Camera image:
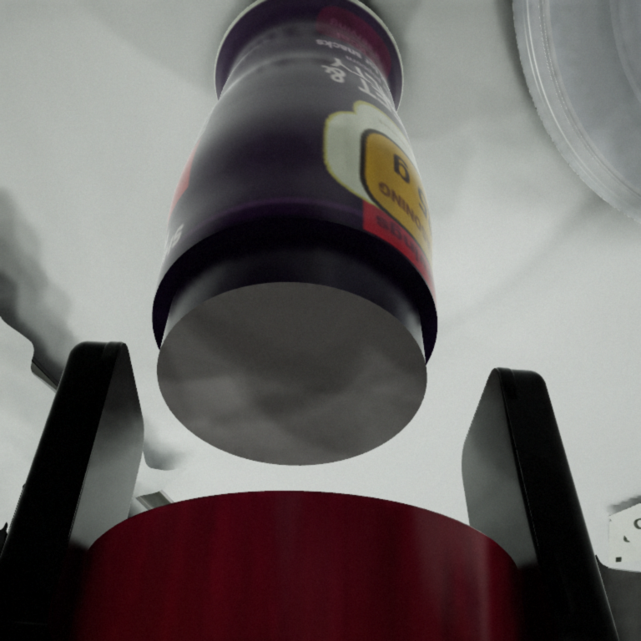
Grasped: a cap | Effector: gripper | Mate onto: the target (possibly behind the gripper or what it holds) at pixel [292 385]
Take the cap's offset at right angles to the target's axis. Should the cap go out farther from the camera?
Yes
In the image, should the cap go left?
Yes
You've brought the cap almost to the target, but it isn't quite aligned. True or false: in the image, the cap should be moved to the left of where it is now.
True
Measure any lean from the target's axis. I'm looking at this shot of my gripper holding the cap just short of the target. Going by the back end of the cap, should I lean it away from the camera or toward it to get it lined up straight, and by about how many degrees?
Toward the camera, 7°
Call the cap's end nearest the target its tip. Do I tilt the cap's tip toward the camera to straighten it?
No.
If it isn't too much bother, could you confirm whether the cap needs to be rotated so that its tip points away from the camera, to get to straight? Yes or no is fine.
Yes
